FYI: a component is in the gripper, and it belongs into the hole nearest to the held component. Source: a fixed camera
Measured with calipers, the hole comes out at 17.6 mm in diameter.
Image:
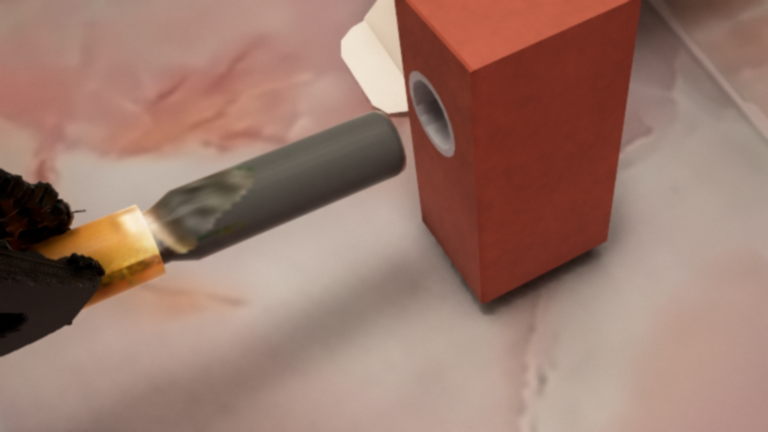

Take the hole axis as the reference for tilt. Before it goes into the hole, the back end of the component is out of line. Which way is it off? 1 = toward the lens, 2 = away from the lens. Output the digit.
1
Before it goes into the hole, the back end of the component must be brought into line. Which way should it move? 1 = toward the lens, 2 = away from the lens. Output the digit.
2
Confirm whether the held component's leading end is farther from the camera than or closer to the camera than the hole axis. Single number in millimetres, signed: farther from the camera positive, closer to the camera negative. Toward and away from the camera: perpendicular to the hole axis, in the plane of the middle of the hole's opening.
3.2
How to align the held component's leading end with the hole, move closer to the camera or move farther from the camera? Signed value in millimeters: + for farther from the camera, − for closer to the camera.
-3.2
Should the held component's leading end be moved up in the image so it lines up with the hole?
Yes
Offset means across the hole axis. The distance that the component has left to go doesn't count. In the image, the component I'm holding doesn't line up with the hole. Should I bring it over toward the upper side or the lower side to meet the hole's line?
upper
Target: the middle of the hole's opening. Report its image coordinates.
(431,114)
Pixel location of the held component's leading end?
(389,141)
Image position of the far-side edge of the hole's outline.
(421,119)
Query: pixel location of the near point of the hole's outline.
(442,109)
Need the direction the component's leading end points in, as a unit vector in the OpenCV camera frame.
[0.87, -0.38, 0.32]
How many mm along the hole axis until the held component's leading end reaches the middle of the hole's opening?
11.1 mm
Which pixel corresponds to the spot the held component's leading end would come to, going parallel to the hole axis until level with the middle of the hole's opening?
(430,122)
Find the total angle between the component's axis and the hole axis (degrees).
7.0 degrees
